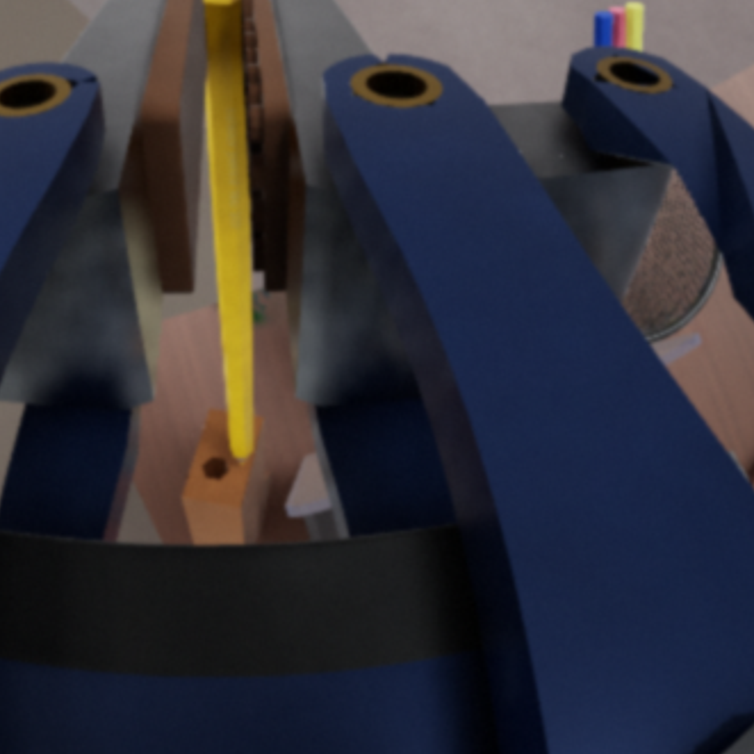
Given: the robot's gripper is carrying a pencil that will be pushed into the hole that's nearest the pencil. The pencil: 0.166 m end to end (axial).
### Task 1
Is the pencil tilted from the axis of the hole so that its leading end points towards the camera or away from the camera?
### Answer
away
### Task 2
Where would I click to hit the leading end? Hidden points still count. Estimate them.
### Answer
[242, 463]
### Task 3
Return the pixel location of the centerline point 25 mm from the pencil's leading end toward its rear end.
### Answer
[241, 431]
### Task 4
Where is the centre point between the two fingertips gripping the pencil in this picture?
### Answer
[222, 7]
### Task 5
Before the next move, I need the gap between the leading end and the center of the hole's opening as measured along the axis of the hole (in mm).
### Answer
2.1
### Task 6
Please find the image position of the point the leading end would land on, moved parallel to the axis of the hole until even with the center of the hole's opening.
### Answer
[242, 465]
